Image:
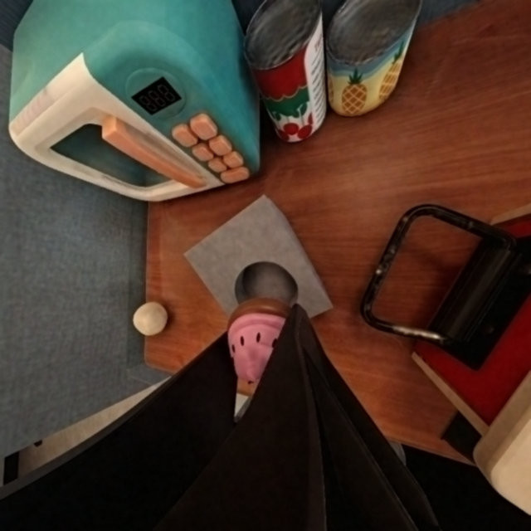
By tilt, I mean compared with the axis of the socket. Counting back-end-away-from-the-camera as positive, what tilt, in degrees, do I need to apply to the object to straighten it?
-9 degrees

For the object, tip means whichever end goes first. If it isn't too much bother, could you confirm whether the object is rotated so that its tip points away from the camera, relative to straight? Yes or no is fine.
No

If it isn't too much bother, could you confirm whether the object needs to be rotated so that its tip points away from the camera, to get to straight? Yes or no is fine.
Yes

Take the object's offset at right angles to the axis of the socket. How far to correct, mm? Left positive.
9.3 mm

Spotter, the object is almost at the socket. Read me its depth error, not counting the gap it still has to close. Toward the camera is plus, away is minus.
-6.0 mm

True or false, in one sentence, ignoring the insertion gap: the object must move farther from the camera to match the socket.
False, it must not move farther from the camera.

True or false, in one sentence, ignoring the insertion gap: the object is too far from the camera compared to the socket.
True, it is too far from the camera.
